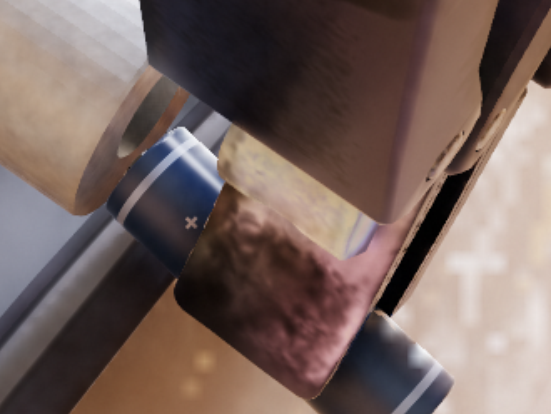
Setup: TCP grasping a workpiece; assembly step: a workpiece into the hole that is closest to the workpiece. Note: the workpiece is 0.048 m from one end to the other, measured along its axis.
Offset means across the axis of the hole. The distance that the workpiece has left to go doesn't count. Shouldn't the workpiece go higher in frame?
Yes
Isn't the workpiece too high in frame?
No
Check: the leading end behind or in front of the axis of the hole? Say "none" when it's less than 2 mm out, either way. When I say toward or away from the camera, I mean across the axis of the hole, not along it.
in front
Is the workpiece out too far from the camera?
No
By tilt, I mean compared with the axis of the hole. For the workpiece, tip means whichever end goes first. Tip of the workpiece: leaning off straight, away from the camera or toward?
Away
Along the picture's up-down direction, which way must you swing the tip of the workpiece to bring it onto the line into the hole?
Downward
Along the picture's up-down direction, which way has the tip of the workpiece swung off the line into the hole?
Upward
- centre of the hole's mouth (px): [151, 110]
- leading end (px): [137, 162]
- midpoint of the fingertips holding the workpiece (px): [291, 303]
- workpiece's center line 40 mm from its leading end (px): [368, 379]
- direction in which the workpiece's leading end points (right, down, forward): [-0.73, -0.66, 0.18]
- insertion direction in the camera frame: [-0.82, -0.55, 0.14]
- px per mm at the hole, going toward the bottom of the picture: 7.6
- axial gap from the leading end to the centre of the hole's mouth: 0.003 m
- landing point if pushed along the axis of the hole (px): [115, 147]
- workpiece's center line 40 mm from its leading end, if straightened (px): [398, 340]
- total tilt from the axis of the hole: 8.9°
